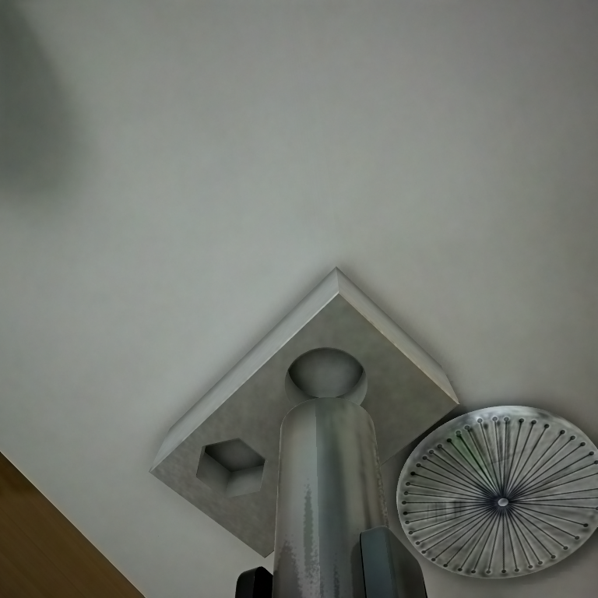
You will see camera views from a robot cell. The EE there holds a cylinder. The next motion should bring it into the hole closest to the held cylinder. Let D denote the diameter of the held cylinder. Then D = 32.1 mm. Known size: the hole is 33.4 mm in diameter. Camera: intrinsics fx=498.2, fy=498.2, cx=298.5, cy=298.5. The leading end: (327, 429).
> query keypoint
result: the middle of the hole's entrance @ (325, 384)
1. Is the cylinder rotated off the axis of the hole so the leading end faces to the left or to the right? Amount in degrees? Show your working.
Leading end at (327, 429)
50 mm back along its center line: (334, 577)
If it were straight, that would be at (329, 546)
The difference has a component of 4.2 px to the right
At about 3.92 px/mm, that's 4.2 / 3.92 = 1.1 mm
Its tail end leans asin(1.1 / 50) = 1° that way, so its leading end points to the left
Answer: 1° left

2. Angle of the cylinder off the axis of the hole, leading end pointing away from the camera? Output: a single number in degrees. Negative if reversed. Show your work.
If it were straight, the cylinder would be seen about 35° from end-on
It's seen about 48° from end-on
Its tail end leans 48 - 35 = 13° further from the camera, so its leading end points nearer to the camera
Answer: -13

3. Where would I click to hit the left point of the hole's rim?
(284, 385)

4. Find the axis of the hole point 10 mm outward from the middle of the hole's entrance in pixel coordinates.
(326, 398)

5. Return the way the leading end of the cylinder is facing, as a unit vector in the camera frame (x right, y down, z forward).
[0.01, -0.55, 0.84]

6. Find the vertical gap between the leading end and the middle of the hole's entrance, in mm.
31.3

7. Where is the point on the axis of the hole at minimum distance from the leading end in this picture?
(326, 430)

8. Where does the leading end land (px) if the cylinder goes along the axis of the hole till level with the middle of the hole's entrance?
(326, 384)
